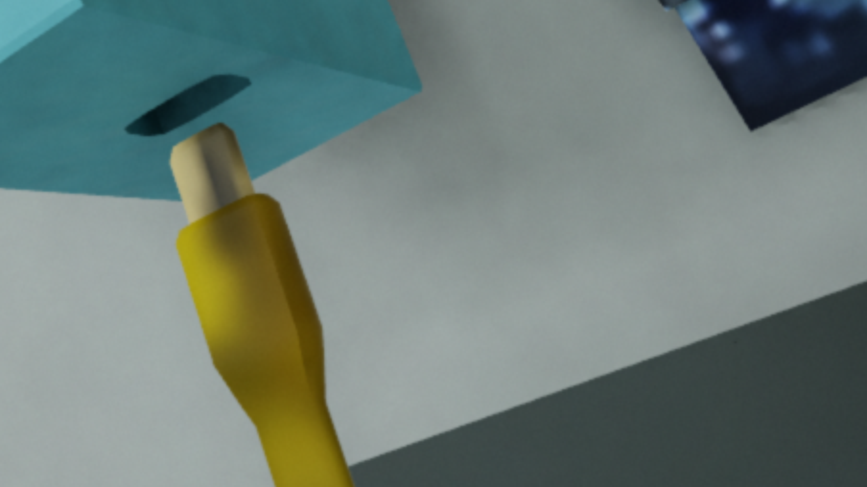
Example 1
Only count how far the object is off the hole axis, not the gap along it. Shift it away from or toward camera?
Away
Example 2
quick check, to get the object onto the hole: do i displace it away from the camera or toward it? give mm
away from the camera, 5 mm
